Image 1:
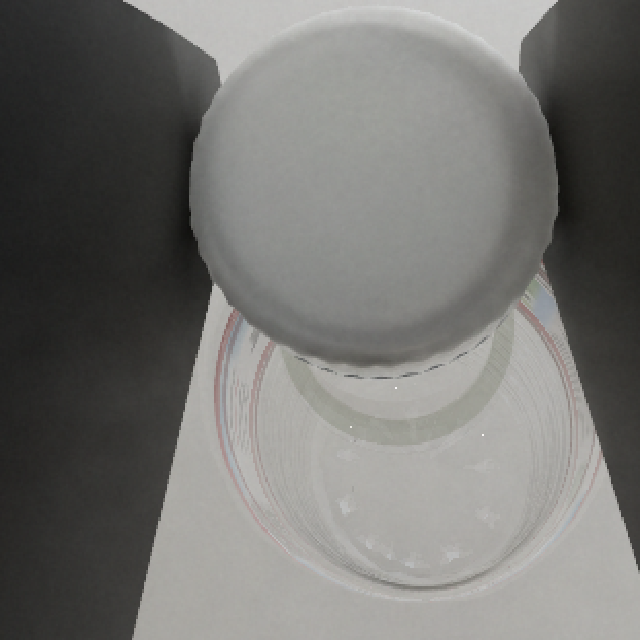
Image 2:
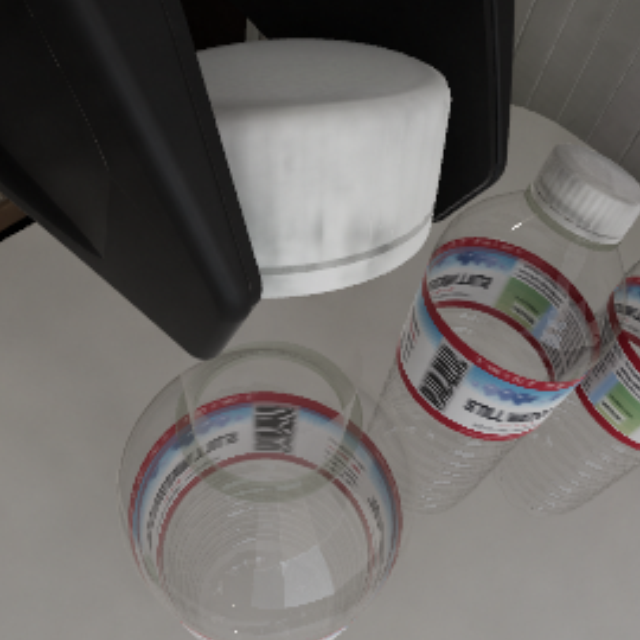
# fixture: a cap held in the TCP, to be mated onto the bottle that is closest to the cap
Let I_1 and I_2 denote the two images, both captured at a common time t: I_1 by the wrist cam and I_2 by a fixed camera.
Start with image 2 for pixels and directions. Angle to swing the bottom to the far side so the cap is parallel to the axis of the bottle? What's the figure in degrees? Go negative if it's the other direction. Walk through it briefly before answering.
If it were straight, the cap would be seen about 54° from end-on
It's seen about 60° from end-on
Its top leans 60 - 54 = 6° to the far side, so its bottom points to the near side
Answer: 6
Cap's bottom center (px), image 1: (376, 212)
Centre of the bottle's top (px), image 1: (393, 318)
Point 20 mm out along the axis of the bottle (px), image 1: (387, 273)
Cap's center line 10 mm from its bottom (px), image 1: (371, 187)
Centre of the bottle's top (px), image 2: (269, 411)
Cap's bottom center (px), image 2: (281, 207)
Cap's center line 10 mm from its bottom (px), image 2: (276, 115)
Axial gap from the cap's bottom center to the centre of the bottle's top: 38.4 mm
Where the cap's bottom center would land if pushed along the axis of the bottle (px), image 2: (270, 410)
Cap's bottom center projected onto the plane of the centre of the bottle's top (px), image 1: (391, 318)
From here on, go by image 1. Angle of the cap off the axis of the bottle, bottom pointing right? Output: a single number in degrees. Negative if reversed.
0
